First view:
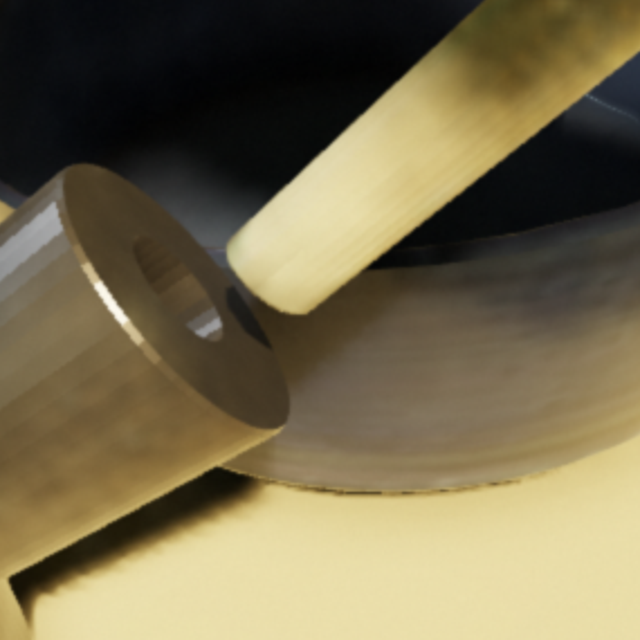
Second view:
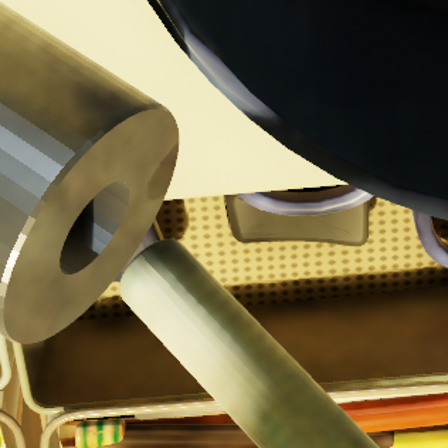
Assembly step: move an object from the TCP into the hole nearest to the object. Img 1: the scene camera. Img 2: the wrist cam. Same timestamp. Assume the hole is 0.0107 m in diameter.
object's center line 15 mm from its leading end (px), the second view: (244, 369)
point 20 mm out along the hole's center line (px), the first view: (410, 126)
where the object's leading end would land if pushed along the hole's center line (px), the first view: (204, 317)
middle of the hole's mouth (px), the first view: (178, 286)
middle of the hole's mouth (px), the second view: (95, 228)
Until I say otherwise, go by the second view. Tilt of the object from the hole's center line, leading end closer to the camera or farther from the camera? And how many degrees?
10° farther
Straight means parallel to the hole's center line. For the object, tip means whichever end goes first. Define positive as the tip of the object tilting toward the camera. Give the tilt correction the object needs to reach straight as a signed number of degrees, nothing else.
10
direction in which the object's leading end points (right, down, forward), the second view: [-0.63, -0.62, 0.46]
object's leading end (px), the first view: (266, 277)
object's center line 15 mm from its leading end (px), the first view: (425, 139)
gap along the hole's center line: 5.8 mm
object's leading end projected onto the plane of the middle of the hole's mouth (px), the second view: (103, 237)
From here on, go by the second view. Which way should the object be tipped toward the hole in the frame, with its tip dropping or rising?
dropping
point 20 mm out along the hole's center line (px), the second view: (259, 339)
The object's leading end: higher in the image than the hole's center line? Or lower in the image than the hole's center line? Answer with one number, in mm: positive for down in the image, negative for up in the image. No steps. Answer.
0.3
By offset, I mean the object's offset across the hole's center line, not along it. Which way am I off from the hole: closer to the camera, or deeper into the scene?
Deeper into the scene.
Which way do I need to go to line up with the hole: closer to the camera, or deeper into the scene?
Closer to the camera.
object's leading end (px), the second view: (149, 267)
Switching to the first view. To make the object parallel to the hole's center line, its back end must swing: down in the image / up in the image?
down
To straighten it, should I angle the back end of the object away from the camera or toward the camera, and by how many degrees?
Away from the camera, 13 degrees
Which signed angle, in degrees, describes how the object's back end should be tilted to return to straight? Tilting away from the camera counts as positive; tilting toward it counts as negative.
+13°
